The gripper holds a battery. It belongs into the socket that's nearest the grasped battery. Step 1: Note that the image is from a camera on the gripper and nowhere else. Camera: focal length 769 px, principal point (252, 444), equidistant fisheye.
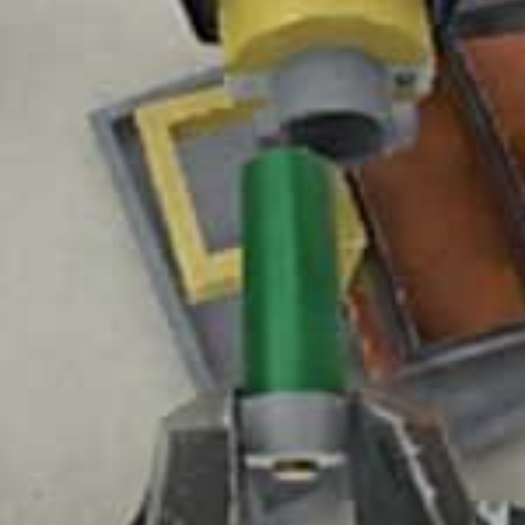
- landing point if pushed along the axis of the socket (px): (284, 133)
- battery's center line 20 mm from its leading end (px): (290, 293)
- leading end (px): (286, 169)
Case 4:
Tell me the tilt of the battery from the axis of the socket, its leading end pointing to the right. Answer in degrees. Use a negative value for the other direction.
+1
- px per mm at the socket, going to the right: 6.4
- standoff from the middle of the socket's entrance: 6.5 mm
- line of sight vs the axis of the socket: 59°
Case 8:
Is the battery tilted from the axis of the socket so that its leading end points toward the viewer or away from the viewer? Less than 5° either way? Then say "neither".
neither
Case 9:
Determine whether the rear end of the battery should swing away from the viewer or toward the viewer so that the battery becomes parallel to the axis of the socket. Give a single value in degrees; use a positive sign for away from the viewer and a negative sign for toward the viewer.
-1
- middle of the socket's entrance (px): (335, 141)
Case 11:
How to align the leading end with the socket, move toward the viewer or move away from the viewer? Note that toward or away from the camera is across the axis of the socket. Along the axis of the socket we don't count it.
away
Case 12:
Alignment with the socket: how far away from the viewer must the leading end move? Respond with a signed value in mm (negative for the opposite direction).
+3.2
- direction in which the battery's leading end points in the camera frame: [-0.02, -0.99, 0.14]
